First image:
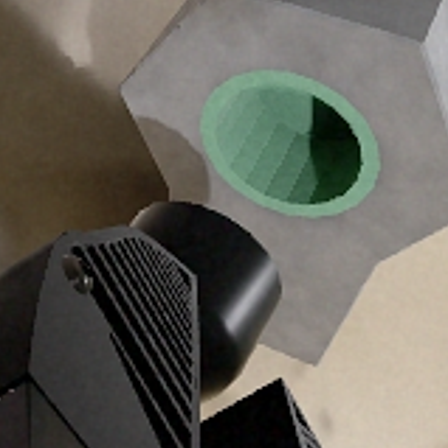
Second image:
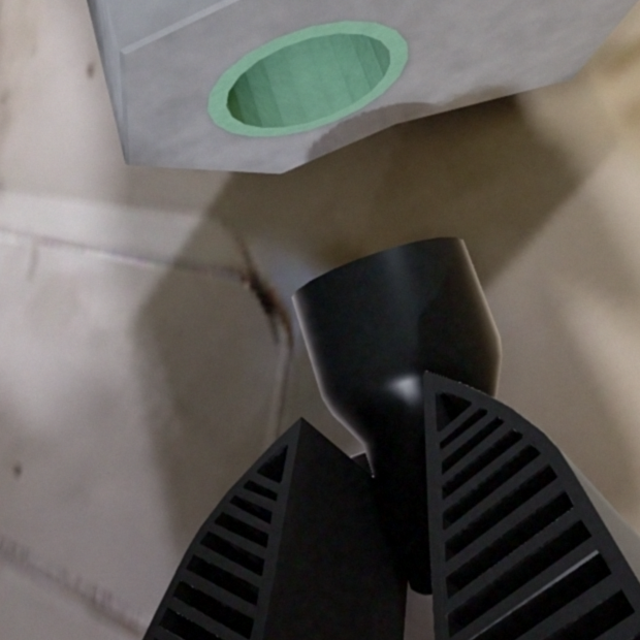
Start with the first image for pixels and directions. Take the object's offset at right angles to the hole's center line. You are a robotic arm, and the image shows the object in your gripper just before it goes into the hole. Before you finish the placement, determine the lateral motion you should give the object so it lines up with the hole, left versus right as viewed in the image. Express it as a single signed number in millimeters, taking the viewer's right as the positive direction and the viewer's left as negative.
+3 mm

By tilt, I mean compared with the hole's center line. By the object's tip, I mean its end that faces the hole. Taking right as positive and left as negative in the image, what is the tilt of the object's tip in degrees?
3°

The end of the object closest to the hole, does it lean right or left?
It leans right.

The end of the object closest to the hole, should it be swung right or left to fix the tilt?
It should be swung left.

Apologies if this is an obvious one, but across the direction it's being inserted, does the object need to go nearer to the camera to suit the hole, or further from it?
nearer

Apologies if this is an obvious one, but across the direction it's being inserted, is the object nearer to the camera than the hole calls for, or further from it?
further

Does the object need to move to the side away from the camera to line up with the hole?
No
